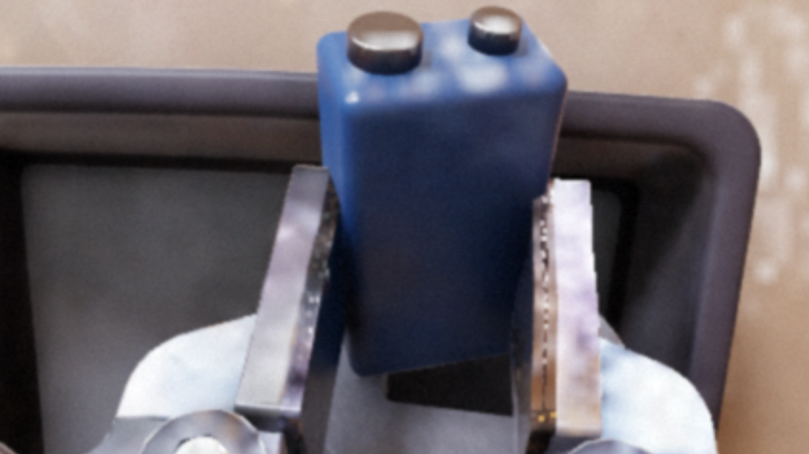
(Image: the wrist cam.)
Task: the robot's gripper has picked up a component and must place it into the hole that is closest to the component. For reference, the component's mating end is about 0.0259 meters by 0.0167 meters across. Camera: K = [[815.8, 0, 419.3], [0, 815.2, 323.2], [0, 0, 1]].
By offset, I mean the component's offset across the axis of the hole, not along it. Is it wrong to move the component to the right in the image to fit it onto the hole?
No

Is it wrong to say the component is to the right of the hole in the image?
Yes

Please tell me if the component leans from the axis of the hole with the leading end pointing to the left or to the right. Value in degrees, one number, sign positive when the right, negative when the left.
1

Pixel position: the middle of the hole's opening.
[469, 366]

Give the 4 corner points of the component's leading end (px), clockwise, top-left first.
[331, 305], [482, 283], [514, 359], [350, 386]

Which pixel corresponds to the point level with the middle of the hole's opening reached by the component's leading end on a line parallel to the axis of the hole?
[419, 351]

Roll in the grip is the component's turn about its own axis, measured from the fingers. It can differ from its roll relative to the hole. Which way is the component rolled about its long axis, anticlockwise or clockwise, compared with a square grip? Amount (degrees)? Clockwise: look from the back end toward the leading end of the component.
Anticlockwise, 18°

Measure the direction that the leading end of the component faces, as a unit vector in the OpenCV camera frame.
[-0.04, 0.69, 0.73]

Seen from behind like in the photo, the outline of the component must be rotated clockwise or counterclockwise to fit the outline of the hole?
clockwise

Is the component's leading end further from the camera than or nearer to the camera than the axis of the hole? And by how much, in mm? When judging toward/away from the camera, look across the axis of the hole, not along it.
Further, 2 mm

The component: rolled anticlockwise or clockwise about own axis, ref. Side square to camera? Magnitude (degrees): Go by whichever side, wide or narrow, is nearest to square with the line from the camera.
Anticlockwise, 17°
